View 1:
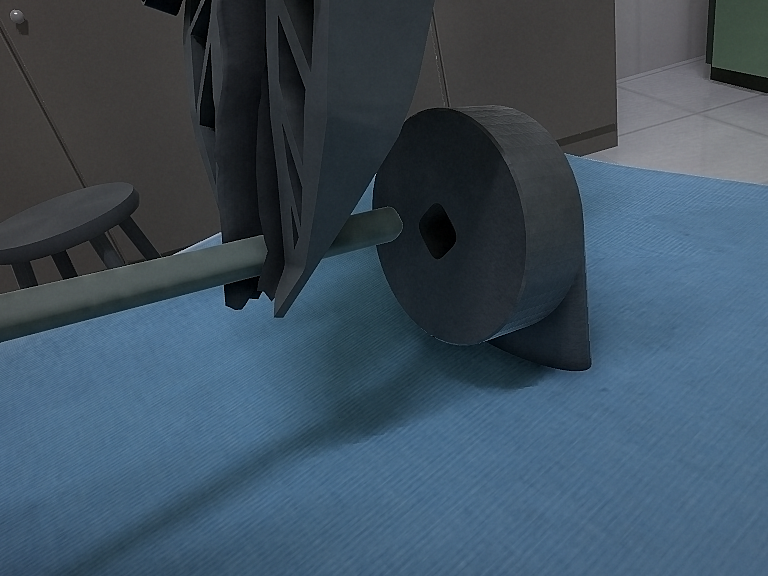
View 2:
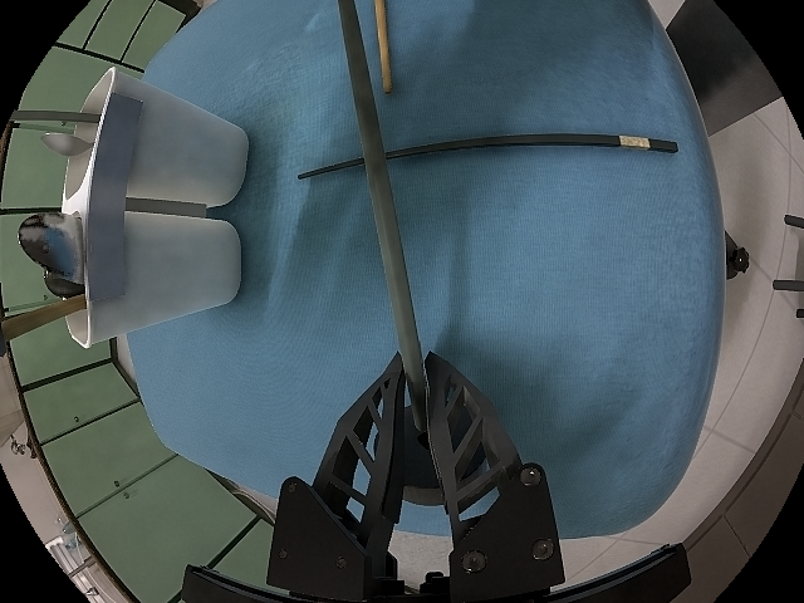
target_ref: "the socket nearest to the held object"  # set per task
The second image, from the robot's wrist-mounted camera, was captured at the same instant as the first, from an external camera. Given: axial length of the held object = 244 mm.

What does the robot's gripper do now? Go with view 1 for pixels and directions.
Swing the held object's rear end 3 deg up in the image, pivoting on its leading end. Shift the held object 3.8 mm down in the image and 2.3 mm away from the camera. Then slide it straight in.
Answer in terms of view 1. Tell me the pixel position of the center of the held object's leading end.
x=394, y=222
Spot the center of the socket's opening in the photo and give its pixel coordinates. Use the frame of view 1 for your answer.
x=436, y=231
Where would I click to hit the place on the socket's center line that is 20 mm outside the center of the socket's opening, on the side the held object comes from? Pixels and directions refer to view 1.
x=369, y=244
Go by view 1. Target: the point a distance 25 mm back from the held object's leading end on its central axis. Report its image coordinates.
x=298, y=246
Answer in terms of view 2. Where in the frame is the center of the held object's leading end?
x=424, y=427
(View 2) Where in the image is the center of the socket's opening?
x=431, y=438
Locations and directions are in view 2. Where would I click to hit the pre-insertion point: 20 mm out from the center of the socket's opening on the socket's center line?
x=426, y=411
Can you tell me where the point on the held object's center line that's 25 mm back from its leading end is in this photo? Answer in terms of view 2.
x=416, y=385
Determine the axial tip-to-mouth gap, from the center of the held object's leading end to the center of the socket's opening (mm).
13.6 mm
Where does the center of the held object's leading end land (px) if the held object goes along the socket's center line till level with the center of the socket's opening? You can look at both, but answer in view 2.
x=427, y=445
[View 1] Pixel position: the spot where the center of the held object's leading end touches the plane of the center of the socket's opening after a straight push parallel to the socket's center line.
x=440, y=214
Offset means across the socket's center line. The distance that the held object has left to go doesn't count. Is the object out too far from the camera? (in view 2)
No
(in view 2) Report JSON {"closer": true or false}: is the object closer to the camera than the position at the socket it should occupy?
{"closer": true}
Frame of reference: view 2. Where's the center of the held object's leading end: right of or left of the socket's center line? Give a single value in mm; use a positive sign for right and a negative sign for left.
-2.2
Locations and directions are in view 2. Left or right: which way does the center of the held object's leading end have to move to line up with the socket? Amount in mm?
right, 2.2 mm
